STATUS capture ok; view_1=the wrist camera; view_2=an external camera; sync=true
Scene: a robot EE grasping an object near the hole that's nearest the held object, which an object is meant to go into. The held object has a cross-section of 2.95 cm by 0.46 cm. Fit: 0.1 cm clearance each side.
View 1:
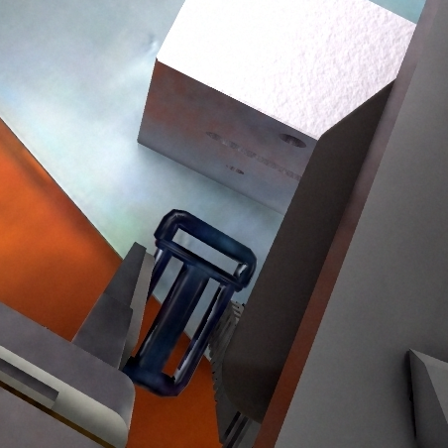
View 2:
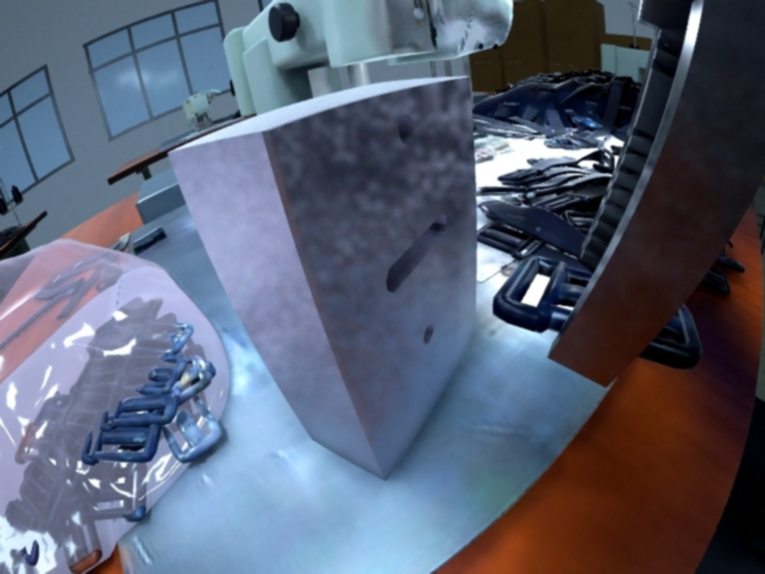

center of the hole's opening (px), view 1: (257, 157)
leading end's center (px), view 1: (217, 229)
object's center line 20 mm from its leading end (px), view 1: (181, 298)
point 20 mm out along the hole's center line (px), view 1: (227, 225)
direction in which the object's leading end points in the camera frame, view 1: [0.49, -0.85, 0.19]
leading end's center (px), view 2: (508, 280)
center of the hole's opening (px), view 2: (420, 248)
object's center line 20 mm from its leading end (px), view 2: (596, 305)
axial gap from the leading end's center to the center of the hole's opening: 22.0 mm
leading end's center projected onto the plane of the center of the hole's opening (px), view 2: (419, 260)
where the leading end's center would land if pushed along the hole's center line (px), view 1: (251, 156)

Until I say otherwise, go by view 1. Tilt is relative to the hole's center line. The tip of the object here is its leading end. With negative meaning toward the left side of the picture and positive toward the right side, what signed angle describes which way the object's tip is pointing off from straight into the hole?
+3°

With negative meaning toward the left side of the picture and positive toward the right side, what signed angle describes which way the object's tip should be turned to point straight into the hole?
-3°

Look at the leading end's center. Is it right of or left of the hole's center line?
left

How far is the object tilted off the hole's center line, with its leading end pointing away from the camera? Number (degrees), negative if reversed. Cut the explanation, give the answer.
0

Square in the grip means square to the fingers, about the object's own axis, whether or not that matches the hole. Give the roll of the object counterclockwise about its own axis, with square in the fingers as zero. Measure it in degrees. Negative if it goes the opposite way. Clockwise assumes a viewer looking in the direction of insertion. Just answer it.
-12

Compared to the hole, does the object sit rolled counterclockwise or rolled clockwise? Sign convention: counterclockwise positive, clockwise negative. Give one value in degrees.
-11

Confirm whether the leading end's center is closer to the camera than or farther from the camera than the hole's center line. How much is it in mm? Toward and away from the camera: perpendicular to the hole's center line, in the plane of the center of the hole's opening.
2.3 mm farther

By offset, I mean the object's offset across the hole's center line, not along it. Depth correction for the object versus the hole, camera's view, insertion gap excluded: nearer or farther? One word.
nearer
